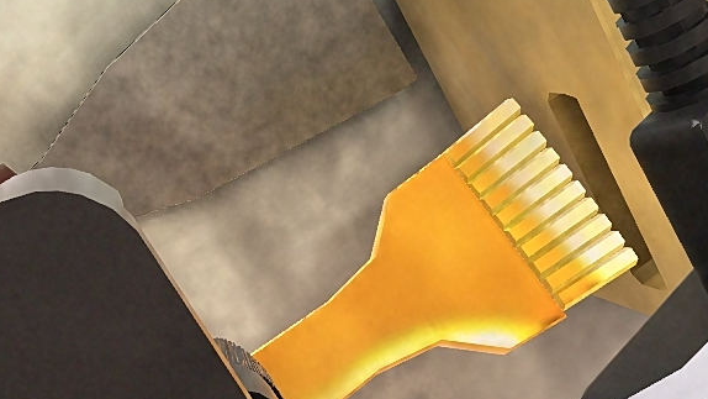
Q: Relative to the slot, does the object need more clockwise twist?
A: Yes.
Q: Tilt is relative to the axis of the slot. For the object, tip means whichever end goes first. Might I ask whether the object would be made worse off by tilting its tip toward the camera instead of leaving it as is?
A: No
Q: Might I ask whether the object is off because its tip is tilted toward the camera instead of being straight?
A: No
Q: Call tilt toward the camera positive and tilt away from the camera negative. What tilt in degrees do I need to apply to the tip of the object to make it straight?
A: +4°
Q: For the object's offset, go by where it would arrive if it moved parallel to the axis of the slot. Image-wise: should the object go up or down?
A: Down
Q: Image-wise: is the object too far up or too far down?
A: Too far up
